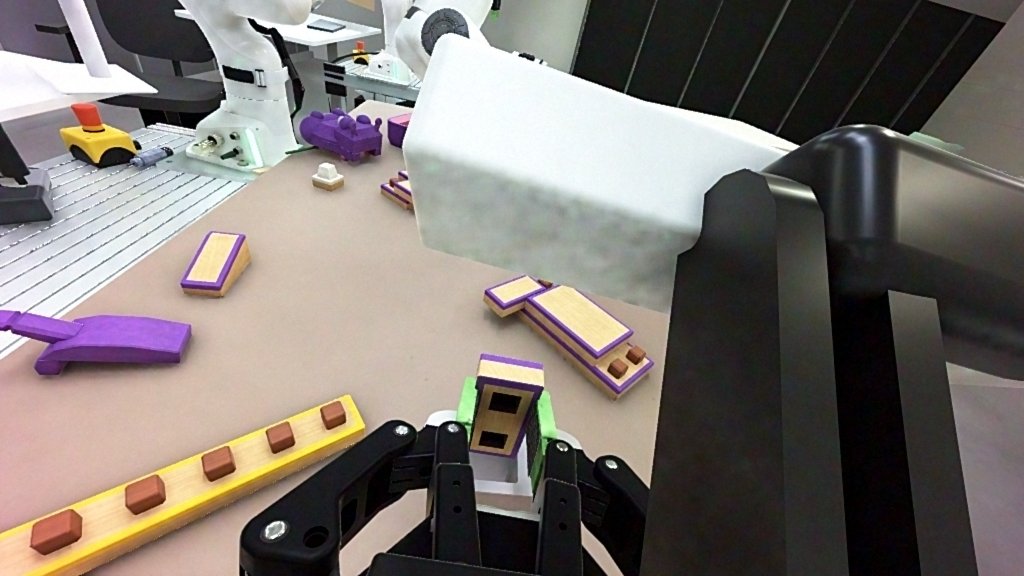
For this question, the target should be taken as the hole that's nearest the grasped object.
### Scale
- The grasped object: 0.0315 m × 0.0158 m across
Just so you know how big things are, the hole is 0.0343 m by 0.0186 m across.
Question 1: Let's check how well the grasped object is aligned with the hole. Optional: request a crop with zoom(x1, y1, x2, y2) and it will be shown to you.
zoom(380, 360, 580, 560)
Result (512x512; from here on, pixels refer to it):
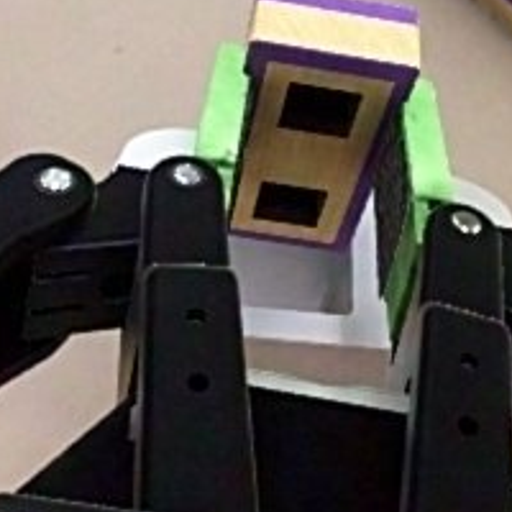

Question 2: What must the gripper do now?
Turn the grasped object 3° counterclockwise, as seen from its top. Move the grasped object 0.0033 m right and 0.0055 m closer to the camera. Then push it straight in.

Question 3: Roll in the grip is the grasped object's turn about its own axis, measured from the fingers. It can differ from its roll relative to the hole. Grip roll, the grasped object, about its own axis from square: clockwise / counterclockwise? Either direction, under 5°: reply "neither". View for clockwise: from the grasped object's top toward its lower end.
neither

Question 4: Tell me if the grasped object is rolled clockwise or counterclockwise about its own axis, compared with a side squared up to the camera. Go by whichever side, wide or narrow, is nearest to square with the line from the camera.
Counterclockwise

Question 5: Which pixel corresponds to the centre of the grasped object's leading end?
(280, 212)

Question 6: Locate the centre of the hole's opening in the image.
(278, 267)

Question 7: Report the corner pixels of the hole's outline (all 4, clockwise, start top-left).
(207, 221), (352, 236), (353, 316), (198, 301)

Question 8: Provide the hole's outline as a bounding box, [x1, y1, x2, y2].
[198, 221, 353, 316]

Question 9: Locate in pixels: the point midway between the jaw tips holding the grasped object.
(314, 104)

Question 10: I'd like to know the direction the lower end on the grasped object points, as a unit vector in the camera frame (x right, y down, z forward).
[-0.21, 0.79, 0.58]

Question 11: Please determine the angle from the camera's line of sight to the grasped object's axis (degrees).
32

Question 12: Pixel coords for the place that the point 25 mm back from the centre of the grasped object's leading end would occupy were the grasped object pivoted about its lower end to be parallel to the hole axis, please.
(299, 146)

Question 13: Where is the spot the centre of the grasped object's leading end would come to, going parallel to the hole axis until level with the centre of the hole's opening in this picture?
(271, 241)
